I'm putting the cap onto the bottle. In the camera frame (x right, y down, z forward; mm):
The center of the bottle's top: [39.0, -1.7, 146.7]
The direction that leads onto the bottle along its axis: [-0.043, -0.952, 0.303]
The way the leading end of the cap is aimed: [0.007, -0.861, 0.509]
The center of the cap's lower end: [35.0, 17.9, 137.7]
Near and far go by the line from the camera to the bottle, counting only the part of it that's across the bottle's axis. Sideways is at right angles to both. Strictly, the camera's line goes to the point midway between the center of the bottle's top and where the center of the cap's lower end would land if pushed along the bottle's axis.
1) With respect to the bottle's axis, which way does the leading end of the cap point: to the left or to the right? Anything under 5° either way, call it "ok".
ok
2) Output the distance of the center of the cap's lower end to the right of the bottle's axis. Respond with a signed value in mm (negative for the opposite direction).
-4.0
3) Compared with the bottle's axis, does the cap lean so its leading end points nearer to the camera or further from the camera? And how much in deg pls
Further, 13°
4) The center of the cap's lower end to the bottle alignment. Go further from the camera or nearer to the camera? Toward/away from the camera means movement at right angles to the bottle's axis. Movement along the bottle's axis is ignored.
Further
